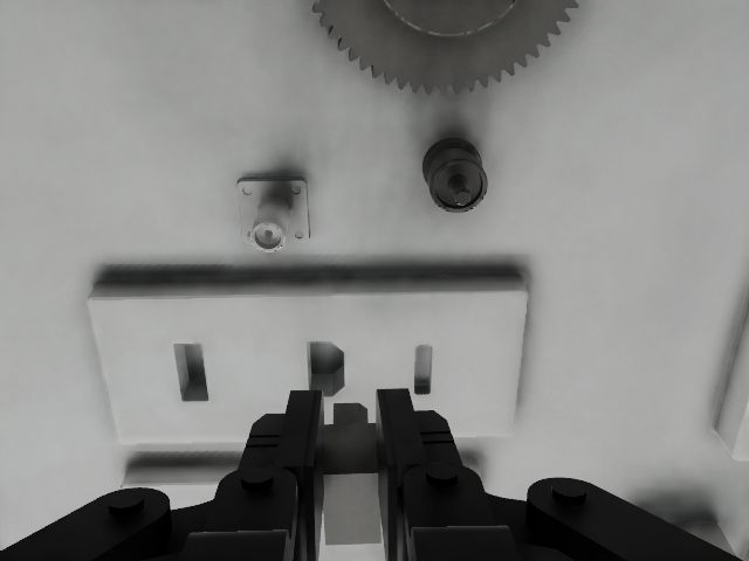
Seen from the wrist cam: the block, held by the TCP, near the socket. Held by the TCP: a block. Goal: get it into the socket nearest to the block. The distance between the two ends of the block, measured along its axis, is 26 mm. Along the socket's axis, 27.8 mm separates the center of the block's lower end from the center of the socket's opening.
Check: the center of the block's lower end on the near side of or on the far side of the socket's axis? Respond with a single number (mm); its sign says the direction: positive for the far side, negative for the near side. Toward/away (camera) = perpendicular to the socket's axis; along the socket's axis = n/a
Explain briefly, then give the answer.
Leading end at (351, 429), socket at (326, 369)
Gap along the axis ≈ 27.8 mm
Pushed straight in, it lands at (351, 364)
Its miss has a component of 6.2 px to the near side
Scale that way ≈ 2.97 px/mm
Offset = 6.2 / 2.97 = 2.1 mm
Answer: -2.1
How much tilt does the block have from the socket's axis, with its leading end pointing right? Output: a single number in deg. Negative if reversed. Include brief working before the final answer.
Leading end at (351, 429)
20 mm back along its center line: (351, 490)
If it were straight, that would be at (351, 488)
The difference has a component of 0.6 px right
At about 4.54 px/mm, that's 0.6 / 4.54 = 0.1 mm
Its tail end leans asin(0.1 / 20) = 0° that way
Answer: 0
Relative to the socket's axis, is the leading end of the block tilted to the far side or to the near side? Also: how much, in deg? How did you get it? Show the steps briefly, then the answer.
If it were straight, the block would be seen about 40° from end-on
It's seen about 41° from end-on
Its tail end leans 41 - 40 = 1° to the far side, so its leading end points to the near side
Answer: 1° to the near side
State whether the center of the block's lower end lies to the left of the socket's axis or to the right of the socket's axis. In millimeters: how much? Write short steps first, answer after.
Leading end at (351, 429), socket at (326, 369)
Gap along the axis ≈ 27.8 mm
Pushed straight in, it lands at (351, 364)
Its miss has a component of 25.5 px right
Scale that way ≈ 3.6 px/mm
Offset = 25.5 / 3.6 = 7.1 mm
Answer: 7.1 mm right
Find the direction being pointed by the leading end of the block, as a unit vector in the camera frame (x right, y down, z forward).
[-0.03, -0.49, 0.87]
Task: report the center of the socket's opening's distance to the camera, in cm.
20.7 cm
